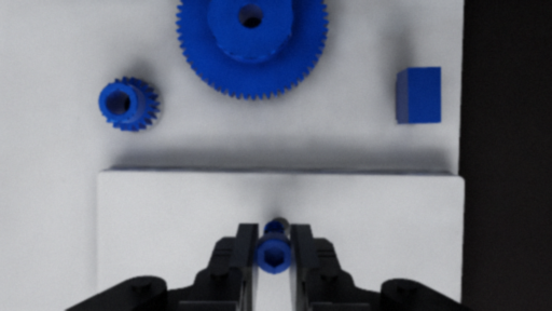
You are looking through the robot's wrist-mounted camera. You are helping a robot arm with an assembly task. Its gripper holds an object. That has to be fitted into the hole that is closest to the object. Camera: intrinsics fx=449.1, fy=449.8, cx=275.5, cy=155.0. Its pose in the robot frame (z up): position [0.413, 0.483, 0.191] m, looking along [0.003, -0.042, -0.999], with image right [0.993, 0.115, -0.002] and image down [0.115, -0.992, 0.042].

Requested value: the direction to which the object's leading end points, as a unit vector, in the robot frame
[-0.02, 0.11, -0.99]
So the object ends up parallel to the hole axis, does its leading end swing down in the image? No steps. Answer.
Yes
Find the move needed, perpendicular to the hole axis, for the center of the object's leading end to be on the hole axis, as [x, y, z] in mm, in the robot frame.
[2.3, 0.3, 0.0]
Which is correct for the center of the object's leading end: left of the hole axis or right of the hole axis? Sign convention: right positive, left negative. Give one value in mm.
-2
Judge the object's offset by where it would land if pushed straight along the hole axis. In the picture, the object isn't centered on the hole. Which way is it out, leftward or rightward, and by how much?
Leftward, 2 mm
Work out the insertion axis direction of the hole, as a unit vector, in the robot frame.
[0.00, 0.00, -1.00]
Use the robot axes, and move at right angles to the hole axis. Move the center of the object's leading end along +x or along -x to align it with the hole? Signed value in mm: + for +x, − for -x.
+2
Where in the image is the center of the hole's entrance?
(279, 228)
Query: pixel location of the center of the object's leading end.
(273, 230)
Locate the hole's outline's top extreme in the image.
(279, 217)
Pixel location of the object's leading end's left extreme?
(263, 230)
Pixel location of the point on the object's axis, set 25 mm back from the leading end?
(274, 253)
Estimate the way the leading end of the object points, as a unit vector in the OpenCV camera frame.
[-0.01, -0.16, 0.99]
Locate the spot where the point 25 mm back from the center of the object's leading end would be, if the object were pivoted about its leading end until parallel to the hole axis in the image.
(273, 245)
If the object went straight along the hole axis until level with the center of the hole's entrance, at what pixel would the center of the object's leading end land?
(273, 228)
